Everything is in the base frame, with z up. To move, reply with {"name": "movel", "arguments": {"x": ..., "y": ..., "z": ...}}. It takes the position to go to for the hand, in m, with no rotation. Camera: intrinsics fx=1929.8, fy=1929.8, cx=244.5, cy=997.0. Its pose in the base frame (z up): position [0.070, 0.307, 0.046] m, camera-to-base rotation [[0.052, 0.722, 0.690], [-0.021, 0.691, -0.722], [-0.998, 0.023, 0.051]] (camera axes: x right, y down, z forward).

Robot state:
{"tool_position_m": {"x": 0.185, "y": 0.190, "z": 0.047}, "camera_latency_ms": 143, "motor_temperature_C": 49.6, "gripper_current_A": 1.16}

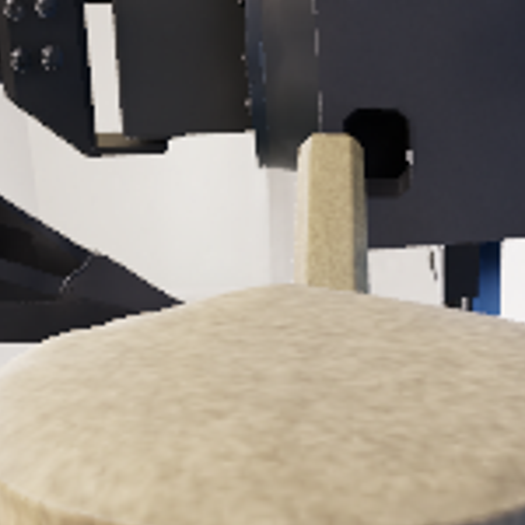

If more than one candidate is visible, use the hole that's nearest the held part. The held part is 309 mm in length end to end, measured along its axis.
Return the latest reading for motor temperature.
49.6 C
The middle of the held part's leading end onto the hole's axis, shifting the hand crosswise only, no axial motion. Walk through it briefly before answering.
Now at {"x": 0.185, "y": 0.190, "z": 0.047}
Move by {"x": 0.005, "y": 0.000, "z": -0.009}
x: 0.185 + 0.005 = 0.190
y: 0.190 + 0.000 = 0.190
z: 0.047 - 0.009 = 0.038
Answer: {"name": "movel", "arguments": {"x": 0.190, "y": 0.190, "z": 0.038}}
